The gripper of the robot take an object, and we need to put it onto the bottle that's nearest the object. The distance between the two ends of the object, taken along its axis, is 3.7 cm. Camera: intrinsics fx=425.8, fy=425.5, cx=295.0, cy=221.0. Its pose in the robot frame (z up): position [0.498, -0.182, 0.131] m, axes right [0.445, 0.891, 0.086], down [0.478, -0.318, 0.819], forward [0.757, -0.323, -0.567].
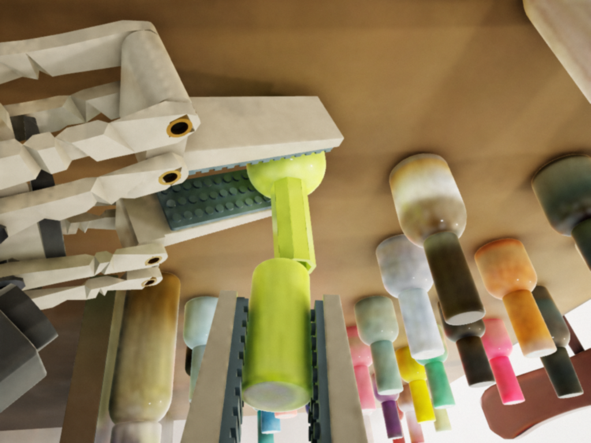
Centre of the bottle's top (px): (295, 268)
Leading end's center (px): (281, 275)
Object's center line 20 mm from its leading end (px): (278, 334)
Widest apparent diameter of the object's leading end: 57 px
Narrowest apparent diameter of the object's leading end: 37 px
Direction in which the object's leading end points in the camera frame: [0.01, -0.67, 0.74]
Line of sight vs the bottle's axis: 62°
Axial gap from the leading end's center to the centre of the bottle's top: 5.8 mm
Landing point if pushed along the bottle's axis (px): (279, 258)
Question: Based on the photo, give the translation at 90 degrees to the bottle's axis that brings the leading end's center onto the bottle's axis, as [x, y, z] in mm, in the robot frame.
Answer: [8.3, 1.2, 0.0]
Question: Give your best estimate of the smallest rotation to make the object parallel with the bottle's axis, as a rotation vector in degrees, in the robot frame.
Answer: [1, 14, 0]
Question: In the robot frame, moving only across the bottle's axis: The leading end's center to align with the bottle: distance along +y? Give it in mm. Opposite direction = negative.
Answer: 1.2
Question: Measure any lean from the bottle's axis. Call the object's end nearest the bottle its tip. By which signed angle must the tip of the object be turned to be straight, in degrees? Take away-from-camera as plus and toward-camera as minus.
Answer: -13°
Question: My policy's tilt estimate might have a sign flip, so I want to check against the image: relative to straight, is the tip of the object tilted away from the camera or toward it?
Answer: The tip is tilted away from the camera.
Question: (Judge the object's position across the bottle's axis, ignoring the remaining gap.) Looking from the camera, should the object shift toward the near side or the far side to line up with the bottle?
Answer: Far side
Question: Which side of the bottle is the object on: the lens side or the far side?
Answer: the lens side
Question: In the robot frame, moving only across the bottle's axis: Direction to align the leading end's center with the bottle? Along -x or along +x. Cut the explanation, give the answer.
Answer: +x
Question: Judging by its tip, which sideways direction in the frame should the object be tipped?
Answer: Left
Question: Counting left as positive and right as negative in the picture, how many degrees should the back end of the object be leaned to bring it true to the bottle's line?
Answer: -5°
